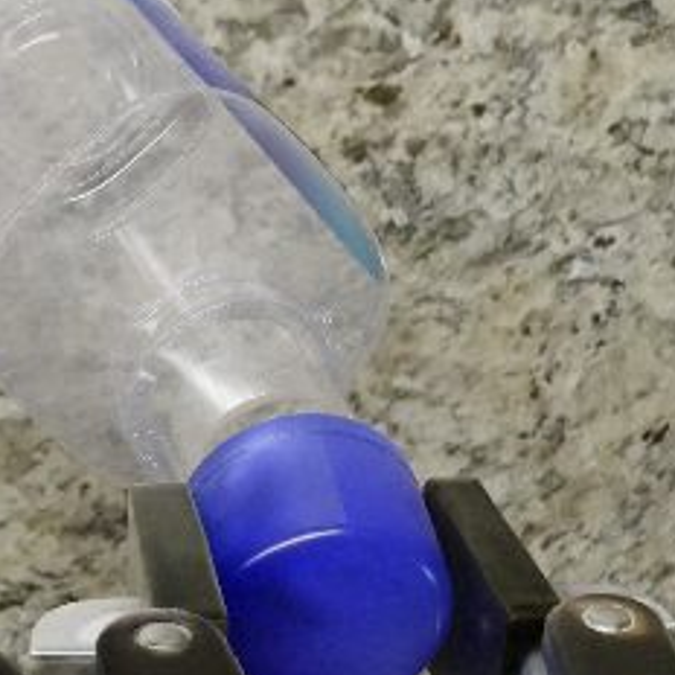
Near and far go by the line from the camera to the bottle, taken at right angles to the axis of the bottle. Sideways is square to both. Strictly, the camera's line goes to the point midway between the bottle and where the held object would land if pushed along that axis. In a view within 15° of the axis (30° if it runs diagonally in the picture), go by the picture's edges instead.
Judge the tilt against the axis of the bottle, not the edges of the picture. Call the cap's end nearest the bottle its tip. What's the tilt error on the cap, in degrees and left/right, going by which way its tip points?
9° right
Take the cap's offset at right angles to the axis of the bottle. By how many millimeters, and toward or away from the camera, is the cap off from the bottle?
1.7 mm toward the camera.
